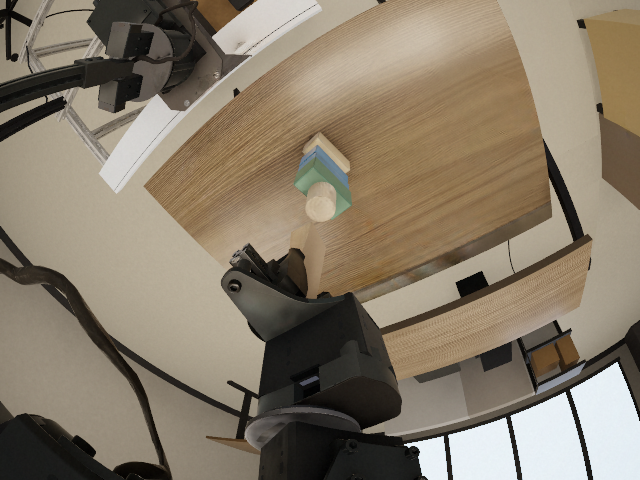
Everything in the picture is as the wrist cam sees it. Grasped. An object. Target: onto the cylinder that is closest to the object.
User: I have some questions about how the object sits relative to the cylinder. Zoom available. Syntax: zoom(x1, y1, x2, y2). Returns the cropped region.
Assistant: zoom(230, 180, 400, 350)
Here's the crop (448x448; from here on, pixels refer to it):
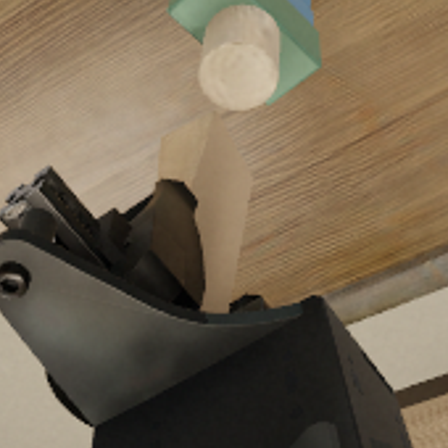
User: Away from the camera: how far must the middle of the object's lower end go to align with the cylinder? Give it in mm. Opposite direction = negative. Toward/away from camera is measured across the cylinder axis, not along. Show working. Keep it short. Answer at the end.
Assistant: Leading end at (209, 155), cylinder at (238, 78)
Gap along the axis ≈ 36.8 mm
Pushed straight on, it lands at (219, 94)
Its miss has a component of 18.5 px further from the camera
Scale that way ≈ 2.29 px/mm
Offset = 18.5 / 2.29 = 8.1 mm
So: -8.1
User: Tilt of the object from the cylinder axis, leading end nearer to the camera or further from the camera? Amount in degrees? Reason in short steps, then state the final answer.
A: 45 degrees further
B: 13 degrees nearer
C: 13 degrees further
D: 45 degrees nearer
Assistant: Leading end at (209, 155)
50 mm back along its center line: (200, 235)
If it were straight, that would be at (193, 266)
The difference has a component of 28.5 px nearer to the camera
At about 2.55 px/mm, that's 28.5 / 2.55 = 11.2 mm
Its back end leans asin(11.2 / 50) = 13° that way, so its leading end points further from the camera
So: C
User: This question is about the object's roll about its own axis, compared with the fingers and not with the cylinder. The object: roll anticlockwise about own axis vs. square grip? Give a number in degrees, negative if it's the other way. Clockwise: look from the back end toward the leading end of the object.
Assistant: -8
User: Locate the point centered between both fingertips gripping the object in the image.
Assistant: (188, 266)
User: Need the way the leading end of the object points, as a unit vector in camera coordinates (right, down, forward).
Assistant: [0.02, -0.43, 0.90]
